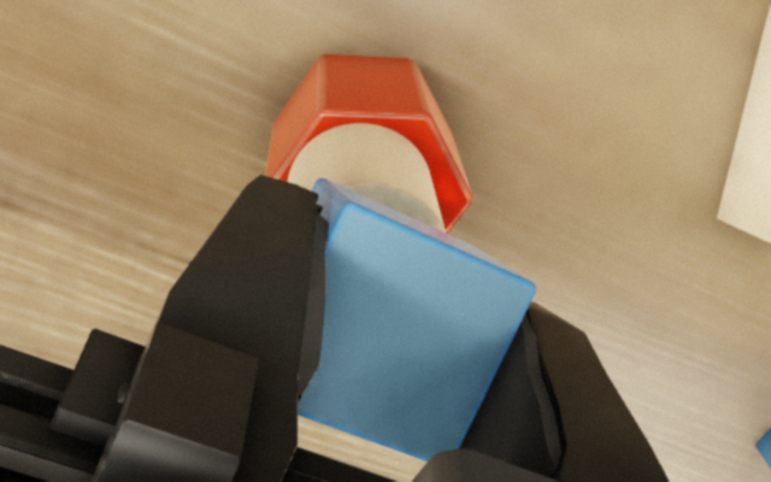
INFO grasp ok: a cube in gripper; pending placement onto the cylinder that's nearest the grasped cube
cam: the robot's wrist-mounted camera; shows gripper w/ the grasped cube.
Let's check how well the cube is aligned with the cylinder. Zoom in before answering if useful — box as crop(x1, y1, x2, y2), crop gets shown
crop(170, 82, 570, 482)
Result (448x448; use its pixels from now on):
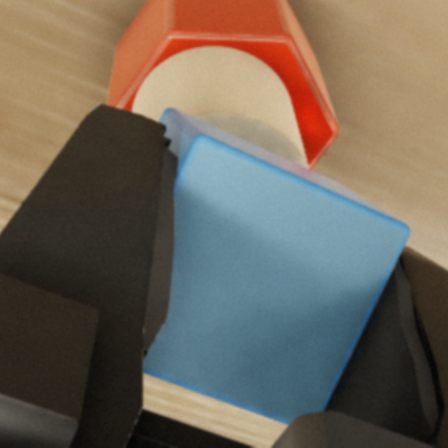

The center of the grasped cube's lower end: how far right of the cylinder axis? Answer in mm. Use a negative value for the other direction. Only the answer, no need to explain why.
-0.9

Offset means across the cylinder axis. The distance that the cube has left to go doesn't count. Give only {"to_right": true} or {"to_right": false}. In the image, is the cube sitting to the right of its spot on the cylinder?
{"to_right": false}

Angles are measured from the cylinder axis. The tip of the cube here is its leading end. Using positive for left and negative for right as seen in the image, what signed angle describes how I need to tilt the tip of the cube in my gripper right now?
-9°

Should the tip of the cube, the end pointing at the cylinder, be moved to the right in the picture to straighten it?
Yes

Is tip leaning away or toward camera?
away

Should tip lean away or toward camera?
toward

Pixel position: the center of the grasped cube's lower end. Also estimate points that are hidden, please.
(216, 232)

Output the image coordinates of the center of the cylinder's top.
(219, 200)

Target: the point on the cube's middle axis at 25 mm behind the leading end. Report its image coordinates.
(253, 282)

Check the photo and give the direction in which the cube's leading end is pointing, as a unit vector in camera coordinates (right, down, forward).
[-0.20, -0.18, 0.96]

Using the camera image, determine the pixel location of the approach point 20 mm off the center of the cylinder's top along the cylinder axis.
(226, 273)

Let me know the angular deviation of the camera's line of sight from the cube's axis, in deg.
17°

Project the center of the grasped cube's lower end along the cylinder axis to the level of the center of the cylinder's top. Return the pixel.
(213, 200)

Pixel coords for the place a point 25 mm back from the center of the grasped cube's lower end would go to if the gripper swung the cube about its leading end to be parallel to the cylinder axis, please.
(225, 339)
